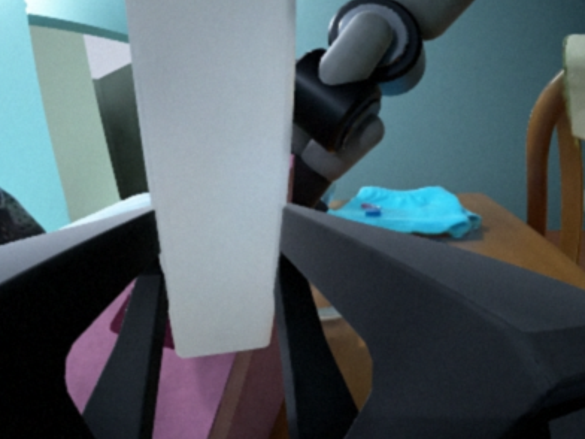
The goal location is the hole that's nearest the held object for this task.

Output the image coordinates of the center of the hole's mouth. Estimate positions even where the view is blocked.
(170,305)
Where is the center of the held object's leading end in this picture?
(216,319)
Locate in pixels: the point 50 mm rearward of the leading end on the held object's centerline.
(209,165)
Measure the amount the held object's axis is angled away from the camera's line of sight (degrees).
42 deg
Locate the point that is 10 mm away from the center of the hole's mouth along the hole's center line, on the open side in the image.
(165,283)
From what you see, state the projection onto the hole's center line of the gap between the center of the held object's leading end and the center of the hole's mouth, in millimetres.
4 mm
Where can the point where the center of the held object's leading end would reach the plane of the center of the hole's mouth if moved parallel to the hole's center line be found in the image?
(217,326)
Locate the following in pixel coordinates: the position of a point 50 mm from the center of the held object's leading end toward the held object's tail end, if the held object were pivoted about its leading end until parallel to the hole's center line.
(205,169)
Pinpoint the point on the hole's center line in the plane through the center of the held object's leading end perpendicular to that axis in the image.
(168,297)
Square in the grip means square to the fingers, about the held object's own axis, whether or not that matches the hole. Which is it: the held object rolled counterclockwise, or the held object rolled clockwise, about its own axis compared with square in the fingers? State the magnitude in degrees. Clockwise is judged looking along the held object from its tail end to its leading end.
counterclockwise, 11 deg
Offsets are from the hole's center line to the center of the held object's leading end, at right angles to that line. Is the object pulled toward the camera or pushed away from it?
pulled
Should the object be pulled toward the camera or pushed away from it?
pushed
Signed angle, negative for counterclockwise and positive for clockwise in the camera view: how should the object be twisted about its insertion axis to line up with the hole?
27°
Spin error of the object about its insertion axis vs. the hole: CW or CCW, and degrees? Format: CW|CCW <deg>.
CCW 27
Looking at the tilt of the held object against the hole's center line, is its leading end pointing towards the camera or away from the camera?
towards
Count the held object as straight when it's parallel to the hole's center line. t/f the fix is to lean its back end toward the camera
true
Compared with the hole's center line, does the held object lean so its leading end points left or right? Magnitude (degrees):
left, 1 deg
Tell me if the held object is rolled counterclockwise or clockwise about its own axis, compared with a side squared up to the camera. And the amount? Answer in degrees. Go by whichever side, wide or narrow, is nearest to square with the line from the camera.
counterclockwise, 8 deg
